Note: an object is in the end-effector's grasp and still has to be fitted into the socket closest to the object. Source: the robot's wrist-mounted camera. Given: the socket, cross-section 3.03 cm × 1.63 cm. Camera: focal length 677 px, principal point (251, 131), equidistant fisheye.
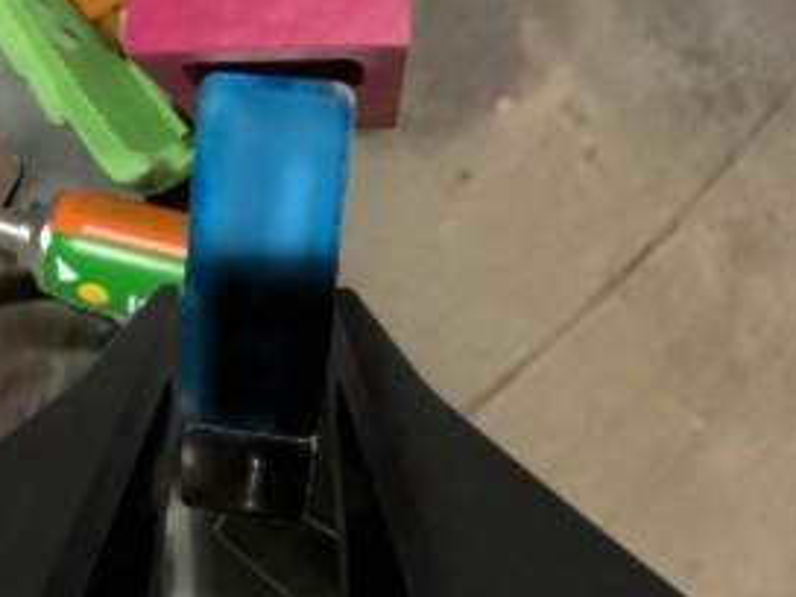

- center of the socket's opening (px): (274, 75)
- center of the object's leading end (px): (280, 78)
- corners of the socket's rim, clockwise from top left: (174, 63), (364, 58), (365, 87), (199, 90)
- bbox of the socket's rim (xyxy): [174, 58, 365, 90]
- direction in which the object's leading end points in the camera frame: [0.09, -1.00, -0.01]
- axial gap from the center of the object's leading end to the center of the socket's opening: 2 mm
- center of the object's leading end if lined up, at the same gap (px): (274, 84)
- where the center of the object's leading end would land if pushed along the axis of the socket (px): (280, 69)
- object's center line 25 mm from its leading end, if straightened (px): (277, 233)
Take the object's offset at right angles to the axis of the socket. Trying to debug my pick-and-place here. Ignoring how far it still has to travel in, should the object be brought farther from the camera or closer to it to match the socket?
Farther
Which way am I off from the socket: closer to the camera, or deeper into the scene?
Closer to the camera.
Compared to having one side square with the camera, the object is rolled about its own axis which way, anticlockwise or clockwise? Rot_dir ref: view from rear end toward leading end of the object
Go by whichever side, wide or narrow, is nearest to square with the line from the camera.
anticlockwise
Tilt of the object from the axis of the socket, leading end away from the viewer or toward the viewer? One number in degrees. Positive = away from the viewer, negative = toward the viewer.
-13
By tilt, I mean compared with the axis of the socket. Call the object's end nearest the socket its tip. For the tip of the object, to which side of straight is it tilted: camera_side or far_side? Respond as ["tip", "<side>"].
["tip", "camera_side"]
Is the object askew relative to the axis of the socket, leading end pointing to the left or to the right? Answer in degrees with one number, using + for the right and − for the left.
4
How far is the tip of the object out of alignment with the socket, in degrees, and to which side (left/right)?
4 degrees, right
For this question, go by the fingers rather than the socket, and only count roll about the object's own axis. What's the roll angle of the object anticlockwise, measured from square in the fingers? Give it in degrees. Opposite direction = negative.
8
